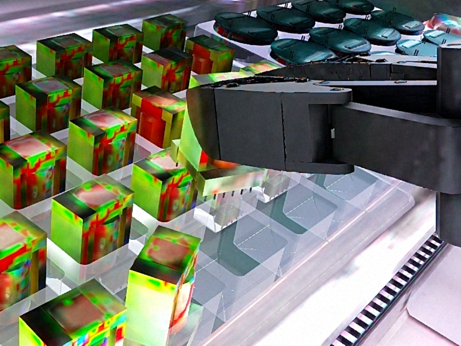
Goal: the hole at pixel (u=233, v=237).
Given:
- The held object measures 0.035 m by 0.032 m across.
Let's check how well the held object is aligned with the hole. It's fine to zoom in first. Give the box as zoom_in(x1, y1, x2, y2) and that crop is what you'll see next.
zoom_in(90, 106, 330, 346)
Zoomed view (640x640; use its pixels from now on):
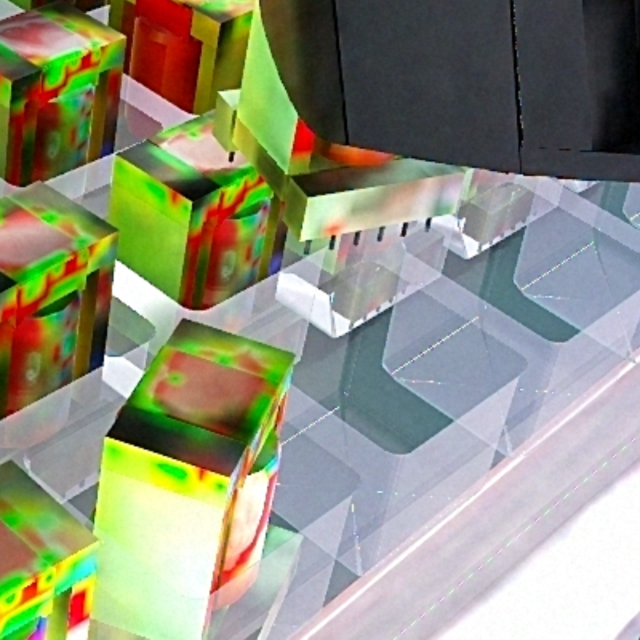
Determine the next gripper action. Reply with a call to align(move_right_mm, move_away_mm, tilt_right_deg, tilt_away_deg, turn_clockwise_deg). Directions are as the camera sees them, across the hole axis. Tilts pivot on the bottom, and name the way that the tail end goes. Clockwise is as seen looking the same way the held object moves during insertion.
align(16.2, -15.0, 0, 0, -20)
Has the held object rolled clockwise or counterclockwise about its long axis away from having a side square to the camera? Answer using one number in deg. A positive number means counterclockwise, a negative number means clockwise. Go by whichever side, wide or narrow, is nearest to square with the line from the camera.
+35
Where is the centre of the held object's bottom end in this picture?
[326, 195]
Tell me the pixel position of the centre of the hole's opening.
[383, 351]
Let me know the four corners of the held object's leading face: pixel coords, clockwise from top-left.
[227, 160], [346, 142], [429, 232], [304, 255]
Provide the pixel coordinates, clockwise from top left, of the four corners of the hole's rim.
[227, 337], [370, 258], [534, 364], [399, 459]
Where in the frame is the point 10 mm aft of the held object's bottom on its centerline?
[336, 150]
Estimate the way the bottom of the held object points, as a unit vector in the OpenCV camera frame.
[-0.18, 0.83, 0.53]
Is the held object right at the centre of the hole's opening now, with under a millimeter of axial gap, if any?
no
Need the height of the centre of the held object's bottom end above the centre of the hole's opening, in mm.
20.7 mm
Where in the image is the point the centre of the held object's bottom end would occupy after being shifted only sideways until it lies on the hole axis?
[405, 260]
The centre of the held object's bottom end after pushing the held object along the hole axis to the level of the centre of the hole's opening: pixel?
[308, 285]
